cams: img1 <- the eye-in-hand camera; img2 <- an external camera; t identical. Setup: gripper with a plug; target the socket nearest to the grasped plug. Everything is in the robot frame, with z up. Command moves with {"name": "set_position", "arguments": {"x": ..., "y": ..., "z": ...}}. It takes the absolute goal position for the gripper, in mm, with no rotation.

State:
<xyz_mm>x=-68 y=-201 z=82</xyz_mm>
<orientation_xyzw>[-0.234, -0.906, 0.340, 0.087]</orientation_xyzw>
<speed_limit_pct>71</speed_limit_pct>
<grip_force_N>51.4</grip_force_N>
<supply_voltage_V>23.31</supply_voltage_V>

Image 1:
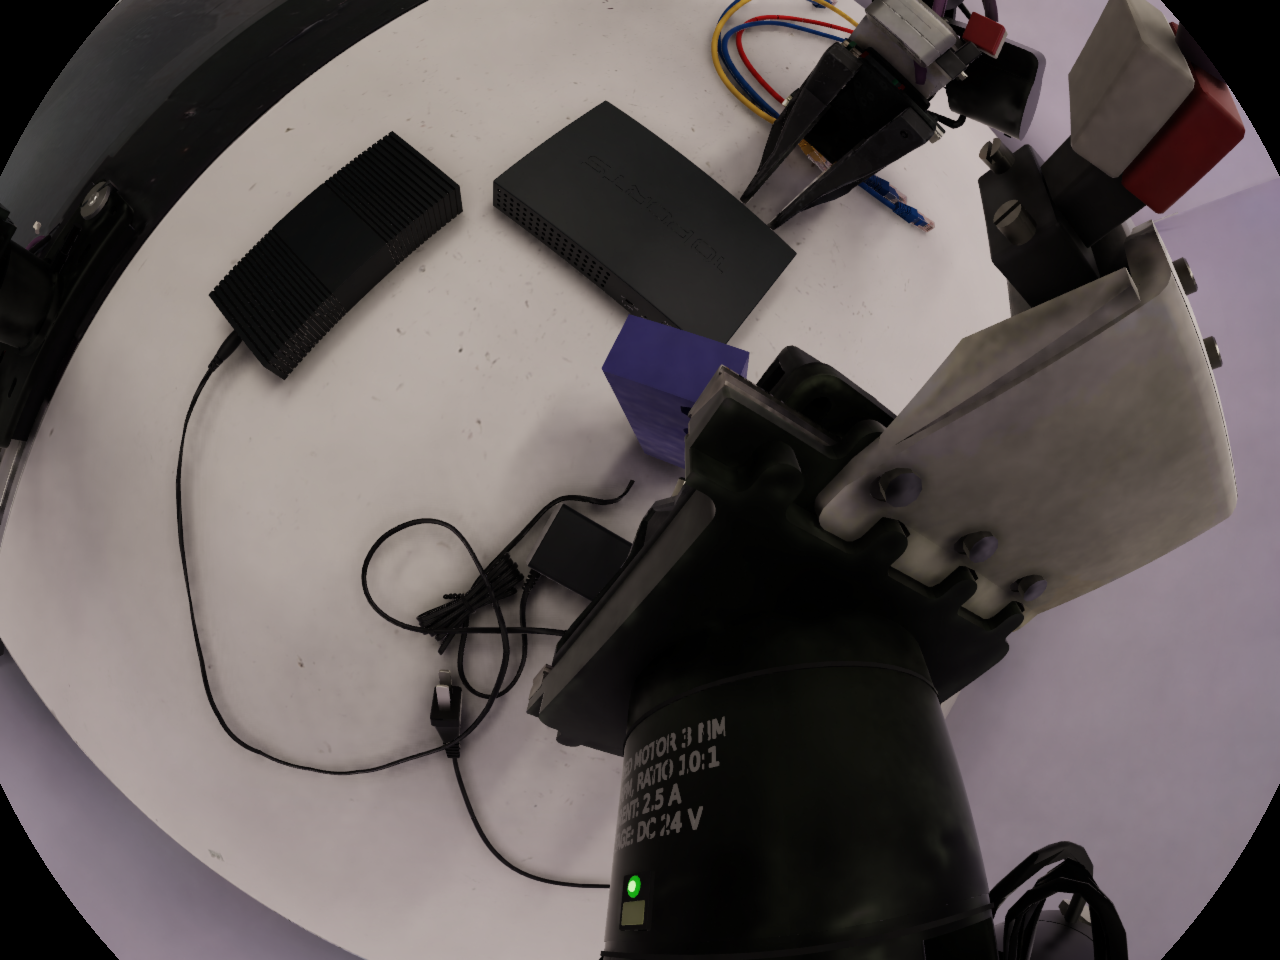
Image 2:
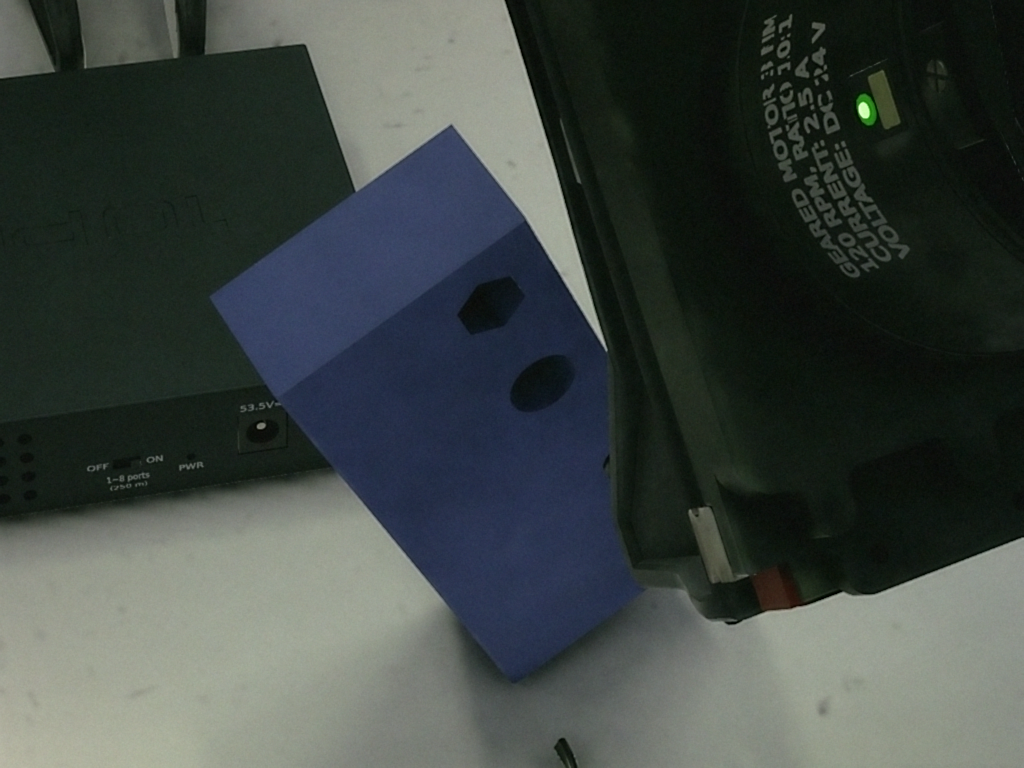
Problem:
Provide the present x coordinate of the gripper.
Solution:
-68
